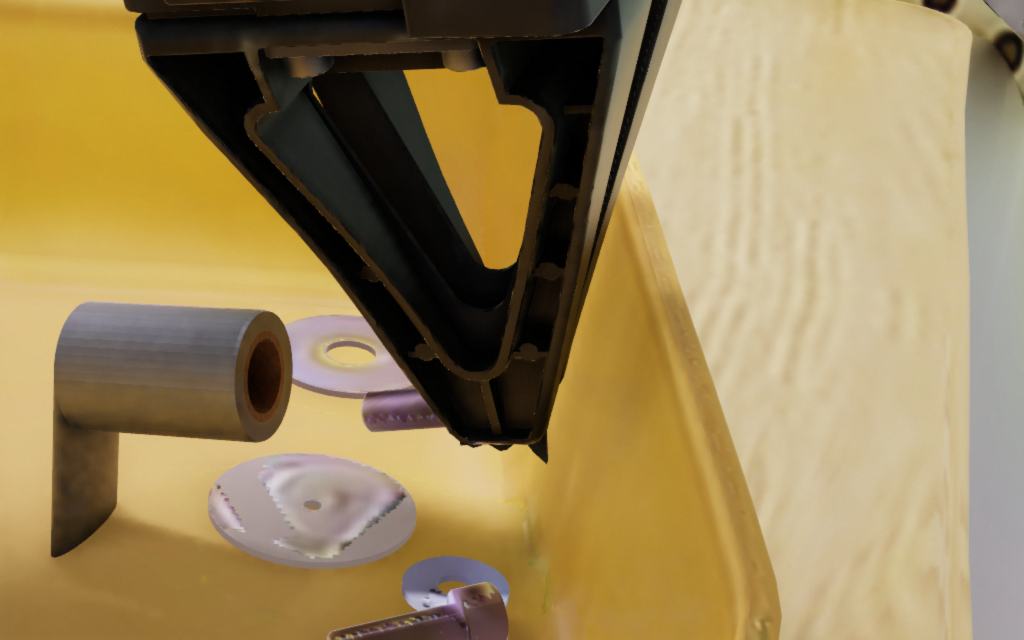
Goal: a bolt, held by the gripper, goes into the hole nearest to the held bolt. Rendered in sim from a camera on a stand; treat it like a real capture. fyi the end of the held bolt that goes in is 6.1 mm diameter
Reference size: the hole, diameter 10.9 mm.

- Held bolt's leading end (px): (368, 412)
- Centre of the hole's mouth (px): (264, 376)
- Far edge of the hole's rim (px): (280, 377)
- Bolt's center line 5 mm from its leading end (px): (398, 409)
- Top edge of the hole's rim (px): (267, 338)
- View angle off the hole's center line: 64°
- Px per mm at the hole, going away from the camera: 3.0
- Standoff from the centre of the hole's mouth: 12.3 mm
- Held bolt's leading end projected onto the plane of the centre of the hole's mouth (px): (293, 407)
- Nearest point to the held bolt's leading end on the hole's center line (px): (341, 381)
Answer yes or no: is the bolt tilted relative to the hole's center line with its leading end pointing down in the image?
Yes
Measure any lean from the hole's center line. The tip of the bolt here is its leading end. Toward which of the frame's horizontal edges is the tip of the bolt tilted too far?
Toward the bottom edge
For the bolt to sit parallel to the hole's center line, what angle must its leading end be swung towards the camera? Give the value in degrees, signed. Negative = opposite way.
+3
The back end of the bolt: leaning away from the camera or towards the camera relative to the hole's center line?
Towards
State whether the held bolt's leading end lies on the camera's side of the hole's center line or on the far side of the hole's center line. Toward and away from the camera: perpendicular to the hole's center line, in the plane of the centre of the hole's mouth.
Far side
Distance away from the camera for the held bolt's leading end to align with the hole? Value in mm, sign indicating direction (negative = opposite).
-10.6
